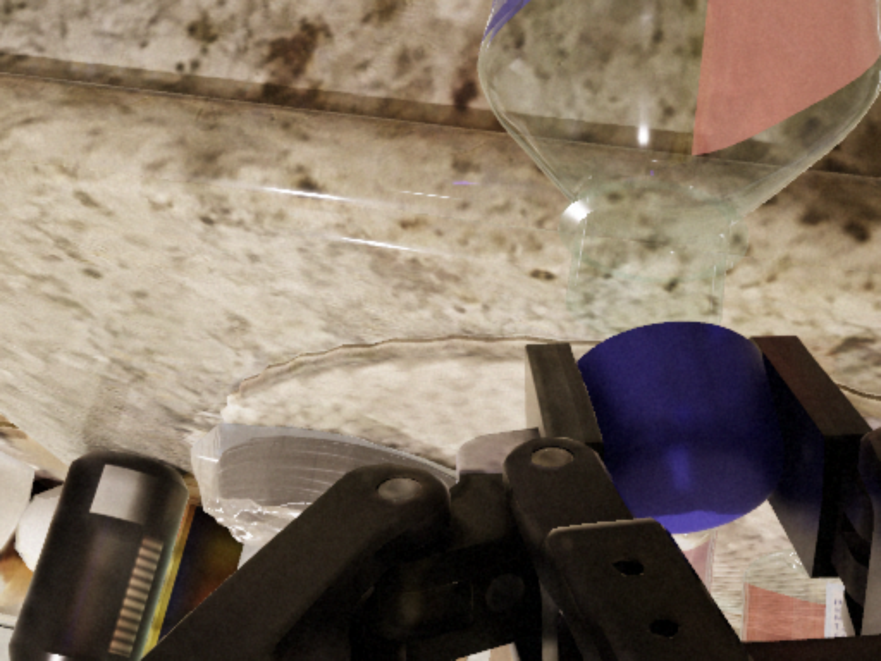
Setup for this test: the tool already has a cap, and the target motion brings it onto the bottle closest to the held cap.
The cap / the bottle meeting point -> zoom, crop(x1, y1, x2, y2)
crop(460, 180, 820, 540)
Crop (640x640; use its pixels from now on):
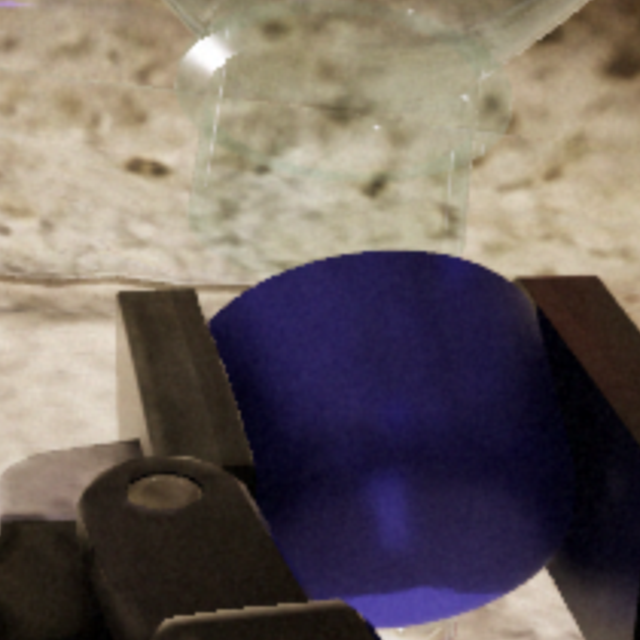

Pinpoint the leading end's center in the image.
[360, 361]

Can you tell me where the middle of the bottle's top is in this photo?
[324, 231]

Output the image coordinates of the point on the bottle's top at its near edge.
[329, 165]

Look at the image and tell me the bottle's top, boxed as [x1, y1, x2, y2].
[186, 164, 467, 290]

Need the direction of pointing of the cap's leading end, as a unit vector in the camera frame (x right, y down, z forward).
[-0.02, -0.76, 0.64]

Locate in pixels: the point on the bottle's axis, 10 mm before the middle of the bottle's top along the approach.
[311, 330]

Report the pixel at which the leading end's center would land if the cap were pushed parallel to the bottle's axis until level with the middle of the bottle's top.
[374, 233]

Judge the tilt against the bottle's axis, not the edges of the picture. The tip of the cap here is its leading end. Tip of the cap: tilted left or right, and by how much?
Left by 14°

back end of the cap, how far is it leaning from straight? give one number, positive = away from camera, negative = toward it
-15°

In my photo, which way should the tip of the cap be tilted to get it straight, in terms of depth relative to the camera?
Toward the camera

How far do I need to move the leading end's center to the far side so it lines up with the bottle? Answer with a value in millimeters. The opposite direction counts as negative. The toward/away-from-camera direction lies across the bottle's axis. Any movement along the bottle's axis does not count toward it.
0.8

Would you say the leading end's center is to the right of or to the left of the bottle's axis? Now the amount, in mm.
4.5 mm right

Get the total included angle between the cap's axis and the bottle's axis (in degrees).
20
